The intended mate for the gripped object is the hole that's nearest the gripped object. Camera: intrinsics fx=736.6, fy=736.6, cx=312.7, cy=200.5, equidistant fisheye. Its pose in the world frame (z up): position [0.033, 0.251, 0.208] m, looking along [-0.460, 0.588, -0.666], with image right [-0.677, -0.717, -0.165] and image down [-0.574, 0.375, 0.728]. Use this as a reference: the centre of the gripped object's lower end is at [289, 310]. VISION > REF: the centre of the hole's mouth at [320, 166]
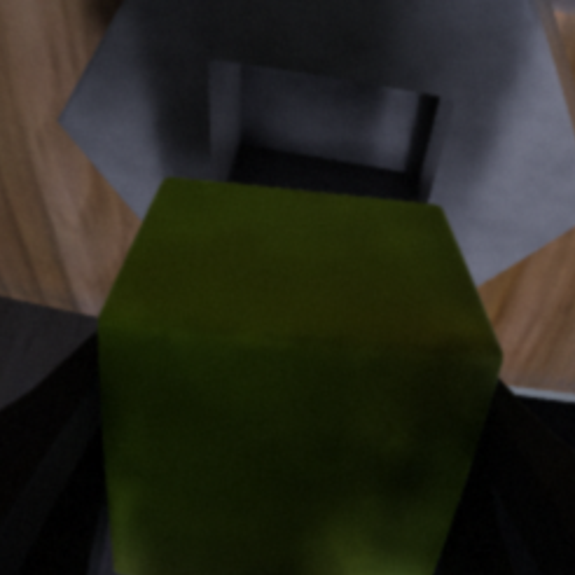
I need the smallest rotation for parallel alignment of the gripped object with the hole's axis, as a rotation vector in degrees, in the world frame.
[-24, -11, 0]

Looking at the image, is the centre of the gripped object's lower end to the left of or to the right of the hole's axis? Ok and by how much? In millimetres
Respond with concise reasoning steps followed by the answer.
Leading end at [289, 310], hole at [320, 166]
Gap along the axis ≈ 45.2 mm
Pushed straight in, it lands at [322, 163]
Its miss has a component of 1.0 px to the right
Scale that way ≈ 3.93 px/mm
Offset = 1.0 / 3.93 = 0.3 mm
Final answer: 0.3 mm right

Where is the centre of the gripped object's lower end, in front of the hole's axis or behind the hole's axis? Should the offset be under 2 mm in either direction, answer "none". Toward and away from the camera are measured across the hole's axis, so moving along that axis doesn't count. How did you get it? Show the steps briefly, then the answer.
Leading end at [289, 310], hole at [320, 166]
Gap along the axis ≈ 45.2 mm
Pushed straight in, it lands at [322, 163]
Its miss has a component of 2.8 px toward the viewer
Scale that way ≈ 2.76 px/mm
Offset = 2.8 / 2.76 = 1.0 mm
Final answer: none

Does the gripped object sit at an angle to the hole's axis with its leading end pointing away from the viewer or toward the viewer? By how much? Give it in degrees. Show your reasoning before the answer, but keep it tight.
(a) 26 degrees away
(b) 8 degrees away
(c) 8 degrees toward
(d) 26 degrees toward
If it were straight, the gripped object would be seen about 57° from end-on
It's seen about 31° from end-on
Its tail end leans 57 - 31 = 26° toward the viewer, so its leading end points away from the viewer
Final answer: a

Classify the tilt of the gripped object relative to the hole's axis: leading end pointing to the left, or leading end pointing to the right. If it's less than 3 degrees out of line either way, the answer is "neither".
left

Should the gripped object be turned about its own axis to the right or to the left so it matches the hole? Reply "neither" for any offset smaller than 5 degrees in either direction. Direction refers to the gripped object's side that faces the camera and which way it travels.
neither

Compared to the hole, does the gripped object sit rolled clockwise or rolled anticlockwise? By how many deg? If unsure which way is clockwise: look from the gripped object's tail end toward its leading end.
0 degrees

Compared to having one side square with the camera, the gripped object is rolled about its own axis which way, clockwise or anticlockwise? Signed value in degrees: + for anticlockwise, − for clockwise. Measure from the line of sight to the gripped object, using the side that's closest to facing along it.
-4

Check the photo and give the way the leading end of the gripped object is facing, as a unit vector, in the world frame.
[-0.19, 0.40, -0.89]

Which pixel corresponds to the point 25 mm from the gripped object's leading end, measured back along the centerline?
[287, 379]

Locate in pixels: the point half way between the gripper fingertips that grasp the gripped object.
[290, 356]

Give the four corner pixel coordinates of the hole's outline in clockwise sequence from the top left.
[208, 58], [456, 99], [412, 254], [213, 219]

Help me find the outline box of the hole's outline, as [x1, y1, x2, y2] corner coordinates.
[208, 58, 456, 254]

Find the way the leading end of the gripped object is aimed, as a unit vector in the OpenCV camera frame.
[-0.01, -0.39, 0.92]

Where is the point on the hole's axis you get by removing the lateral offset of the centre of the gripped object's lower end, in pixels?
[287, 312]
